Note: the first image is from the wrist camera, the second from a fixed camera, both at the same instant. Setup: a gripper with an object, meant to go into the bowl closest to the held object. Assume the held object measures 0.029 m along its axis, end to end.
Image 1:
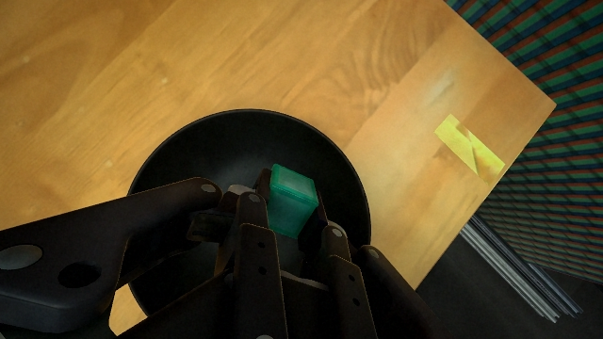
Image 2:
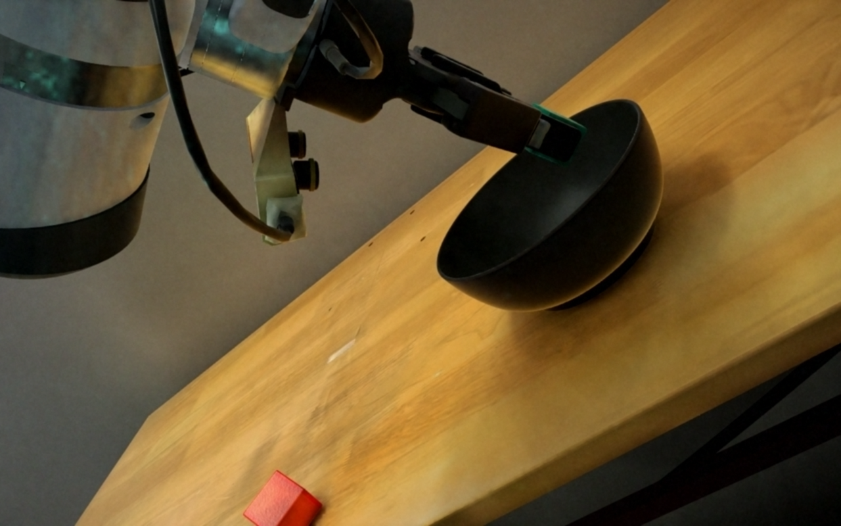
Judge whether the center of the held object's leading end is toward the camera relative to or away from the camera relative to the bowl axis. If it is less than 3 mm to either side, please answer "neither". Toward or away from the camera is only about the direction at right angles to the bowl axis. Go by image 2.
toward
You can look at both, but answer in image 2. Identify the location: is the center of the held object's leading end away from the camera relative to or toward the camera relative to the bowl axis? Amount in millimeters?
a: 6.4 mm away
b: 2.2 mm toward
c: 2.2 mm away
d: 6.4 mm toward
d
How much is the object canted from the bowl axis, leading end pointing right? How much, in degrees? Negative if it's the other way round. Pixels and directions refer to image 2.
+23
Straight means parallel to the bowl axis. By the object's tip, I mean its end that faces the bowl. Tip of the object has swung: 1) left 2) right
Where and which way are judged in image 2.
2
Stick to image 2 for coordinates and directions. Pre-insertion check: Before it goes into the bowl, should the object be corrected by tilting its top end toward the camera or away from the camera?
Its top end should be tilted 13° away from the camera.
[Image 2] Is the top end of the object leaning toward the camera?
Yes
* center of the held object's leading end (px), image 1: (285, 188)
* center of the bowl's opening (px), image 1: (250, 230)
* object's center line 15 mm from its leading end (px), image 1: (285, 200)
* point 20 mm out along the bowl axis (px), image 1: (245, 237)
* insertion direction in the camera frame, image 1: [-0.08, 0.06, 1.00]
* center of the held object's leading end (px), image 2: (568, 143)
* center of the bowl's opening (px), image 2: (530, 187)
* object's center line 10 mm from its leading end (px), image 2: (556, 137)
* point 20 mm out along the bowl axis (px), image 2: (512, 165)
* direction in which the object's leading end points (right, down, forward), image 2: [0.89, 0.28, 0.37]
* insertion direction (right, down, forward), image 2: [0.67, 0.68, 0.29]
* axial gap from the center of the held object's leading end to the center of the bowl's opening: 8.4 mm
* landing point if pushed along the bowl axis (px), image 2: (576, 152)
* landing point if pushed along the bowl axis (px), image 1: (285, 187)
